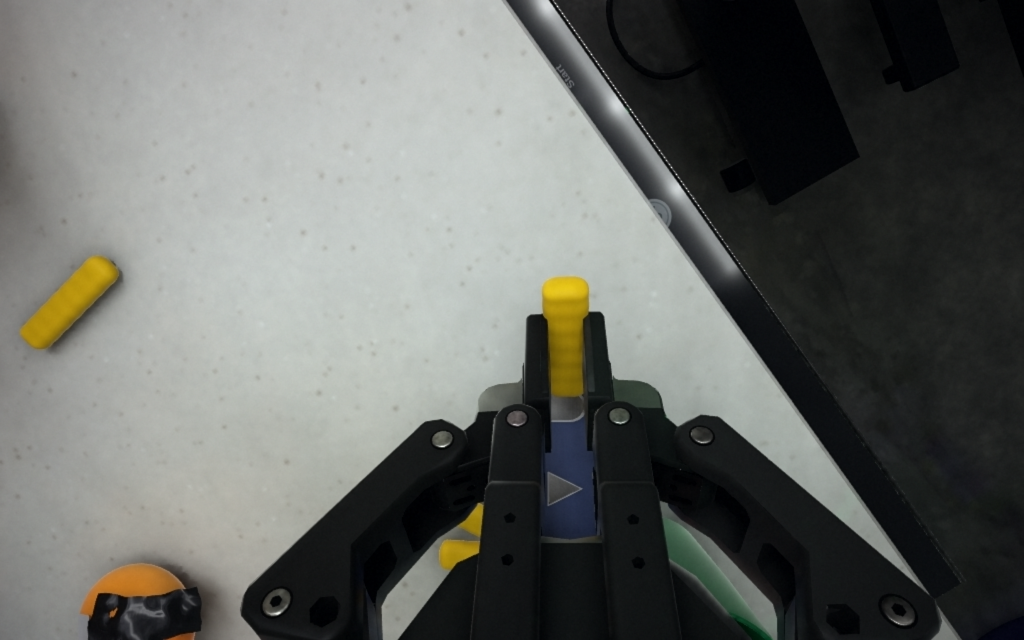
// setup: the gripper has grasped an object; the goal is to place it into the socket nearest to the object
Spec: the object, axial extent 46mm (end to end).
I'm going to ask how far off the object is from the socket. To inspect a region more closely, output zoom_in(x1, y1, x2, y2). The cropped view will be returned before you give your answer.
zoom_in(470, 260, 660, 450)
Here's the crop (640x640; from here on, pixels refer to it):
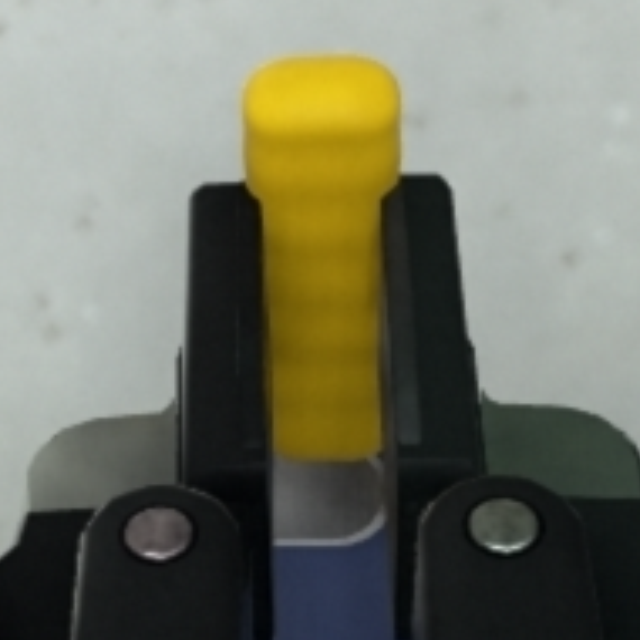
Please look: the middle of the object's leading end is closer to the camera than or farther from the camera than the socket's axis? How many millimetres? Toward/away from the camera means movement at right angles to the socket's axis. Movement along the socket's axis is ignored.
2 mm closer
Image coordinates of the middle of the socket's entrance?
(296, 491)
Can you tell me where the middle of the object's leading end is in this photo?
(326, 440)
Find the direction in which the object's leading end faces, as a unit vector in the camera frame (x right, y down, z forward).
[0.07, 0.76, 0.65]
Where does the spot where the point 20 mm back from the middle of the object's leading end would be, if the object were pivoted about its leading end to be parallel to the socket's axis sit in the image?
(327, 291)
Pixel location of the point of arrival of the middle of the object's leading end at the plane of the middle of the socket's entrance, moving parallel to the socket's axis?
(325, 507)
